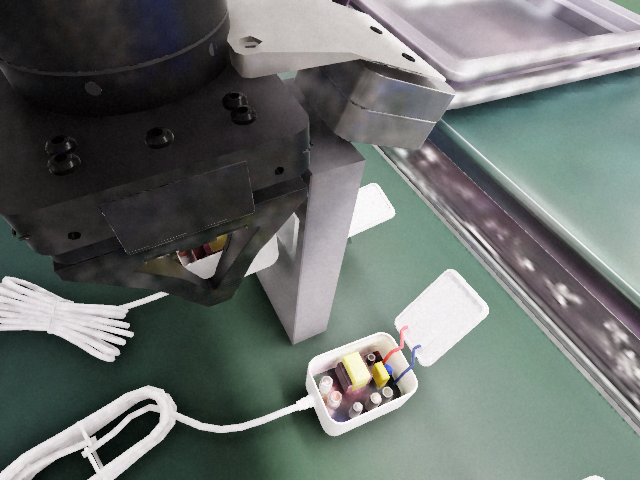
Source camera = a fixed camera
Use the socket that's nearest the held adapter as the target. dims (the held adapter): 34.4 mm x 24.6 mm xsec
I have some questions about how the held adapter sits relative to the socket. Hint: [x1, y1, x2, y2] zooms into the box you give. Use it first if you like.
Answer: [120, 120, 320, 320]
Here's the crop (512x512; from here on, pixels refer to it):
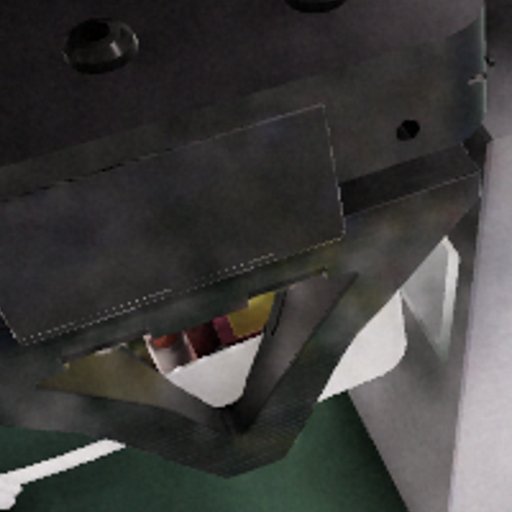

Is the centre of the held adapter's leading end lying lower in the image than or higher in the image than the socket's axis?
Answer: Lower

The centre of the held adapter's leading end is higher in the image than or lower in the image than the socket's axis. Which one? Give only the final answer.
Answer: Lower

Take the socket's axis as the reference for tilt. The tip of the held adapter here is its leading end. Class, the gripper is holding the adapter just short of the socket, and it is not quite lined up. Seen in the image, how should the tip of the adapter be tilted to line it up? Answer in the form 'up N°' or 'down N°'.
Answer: down 4°

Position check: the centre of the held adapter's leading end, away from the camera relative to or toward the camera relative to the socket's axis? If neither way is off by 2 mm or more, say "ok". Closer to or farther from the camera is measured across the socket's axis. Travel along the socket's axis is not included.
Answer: Away

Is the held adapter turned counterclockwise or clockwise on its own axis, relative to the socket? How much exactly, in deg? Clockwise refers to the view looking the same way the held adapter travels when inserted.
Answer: 0°

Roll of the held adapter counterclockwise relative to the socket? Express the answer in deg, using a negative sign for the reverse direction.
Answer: 0

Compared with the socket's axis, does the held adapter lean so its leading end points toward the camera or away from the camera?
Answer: Toward

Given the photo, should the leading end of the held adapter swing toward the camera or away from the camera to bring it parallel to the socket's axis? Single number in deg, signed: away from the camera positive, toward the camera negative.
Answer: 7
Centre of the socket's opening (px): [400, 233]
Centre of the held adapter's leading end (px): [378, 256]
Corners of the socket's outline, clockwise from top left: [360, 114], [449, 252], [441, 352], [361, 218]
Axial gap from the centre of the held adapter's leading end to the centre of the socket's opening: 3.0 mm
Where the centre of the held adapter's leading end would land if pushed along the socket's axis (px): [394, 251]
